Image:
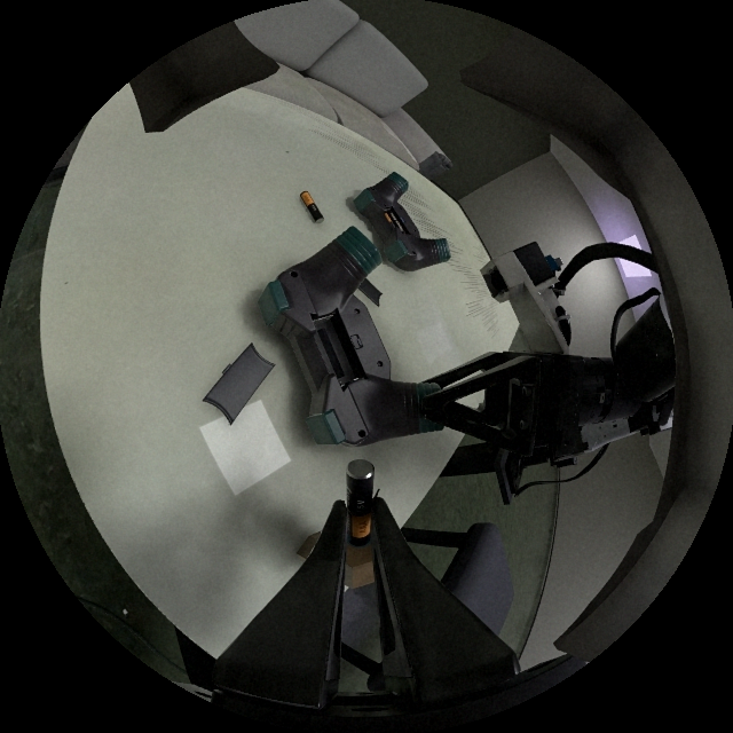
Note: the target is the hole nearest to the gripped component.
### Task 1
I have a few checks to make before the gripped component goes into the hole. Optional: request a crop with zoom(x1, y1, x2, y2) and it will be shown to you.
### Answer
zoom(310, 460, 430, 580)
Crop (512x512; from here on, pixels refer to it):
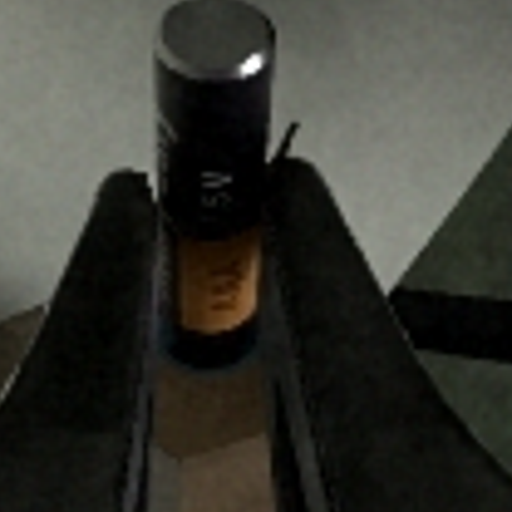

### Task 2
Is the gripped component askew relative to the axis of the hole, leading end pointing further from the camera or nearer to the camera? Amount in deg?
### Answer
0°

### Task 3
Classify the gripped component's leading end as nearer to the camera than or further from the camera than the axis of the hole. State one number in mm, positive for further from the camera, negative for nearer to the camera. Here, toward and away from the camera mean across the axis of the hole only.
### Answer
+2

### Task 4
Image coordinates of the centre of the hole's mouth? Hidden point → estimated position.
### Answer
[208, 328]

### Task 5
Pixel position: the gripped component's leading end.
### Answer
[208, 310]

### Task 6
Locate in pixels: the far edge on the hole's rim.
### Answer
[209, 288]

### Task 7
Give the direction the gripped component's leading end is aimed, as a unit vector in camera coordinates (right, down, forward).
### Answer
[-0.03, 0.93, 0.37]

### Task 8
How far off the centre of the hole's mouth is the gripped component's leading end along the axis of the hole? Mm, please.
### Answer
1 mm

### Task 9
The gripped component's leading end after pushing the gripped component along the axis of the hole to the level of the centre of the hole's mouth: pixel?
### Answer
[208, 316]

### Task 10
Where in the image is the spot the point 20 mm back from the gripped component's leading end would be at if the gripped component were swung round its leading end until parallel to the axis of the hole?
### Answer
[212, 205]
